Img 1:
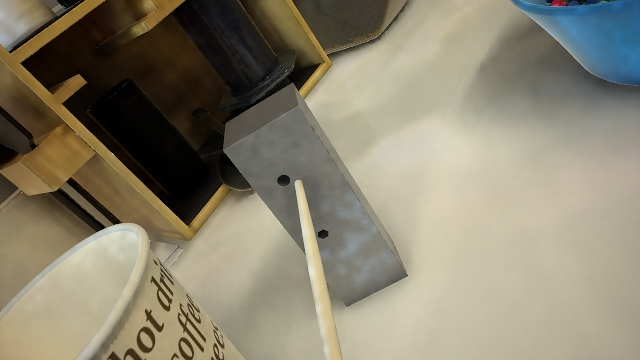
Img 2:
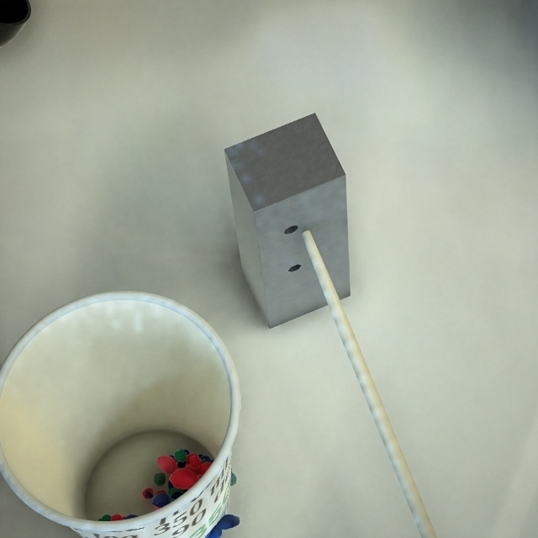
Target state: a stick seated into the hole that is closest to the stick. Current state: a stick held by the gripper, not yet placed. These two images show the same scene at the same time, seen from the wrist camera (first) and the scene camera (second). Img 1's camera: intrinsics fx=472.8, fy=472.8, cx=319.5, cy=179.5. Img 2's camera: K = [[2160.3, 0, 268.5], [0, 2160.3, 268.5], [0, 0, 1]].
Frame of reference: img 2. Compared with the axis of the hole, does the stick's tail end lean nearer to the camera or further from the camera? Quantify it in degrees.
further, 7°

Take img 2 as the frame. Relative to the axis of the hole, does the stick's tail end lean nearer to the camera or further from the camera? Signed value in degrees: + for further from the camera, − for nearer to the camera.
7

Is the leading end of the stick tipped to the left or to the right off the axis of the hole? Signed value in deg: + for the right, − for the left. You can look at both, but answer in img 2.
3

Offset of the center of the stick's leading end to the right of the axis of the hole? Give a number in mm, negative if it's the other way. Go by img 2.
5

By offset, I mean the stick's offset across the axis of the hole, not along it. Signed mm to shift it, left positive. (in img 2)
5 mm

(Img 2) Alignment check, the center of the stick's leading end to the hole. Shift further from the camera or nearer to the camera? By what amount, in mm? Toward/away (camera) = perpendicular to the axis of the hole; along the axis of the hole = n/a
nearer, 4 mm

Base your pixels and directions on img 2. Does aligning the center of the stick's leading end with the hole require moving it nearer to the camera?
yes
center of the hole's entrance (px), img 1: [283, 180]
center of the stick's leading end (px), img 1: [298, 182]
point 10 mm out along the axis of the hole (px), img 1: [285, 192]
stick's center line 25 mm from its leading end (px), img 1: [306, 221]
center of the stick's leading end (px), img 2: [305, 231]
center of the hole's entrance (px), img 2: [291, 229]
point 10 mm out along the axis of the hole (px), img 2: [301, 252]
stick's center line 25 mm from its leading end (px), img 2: [329, 291]
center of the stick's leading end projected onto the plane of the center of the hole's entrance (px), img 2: [303, 228]
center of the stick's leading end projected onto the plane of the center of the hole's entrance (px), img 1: [298, 180]
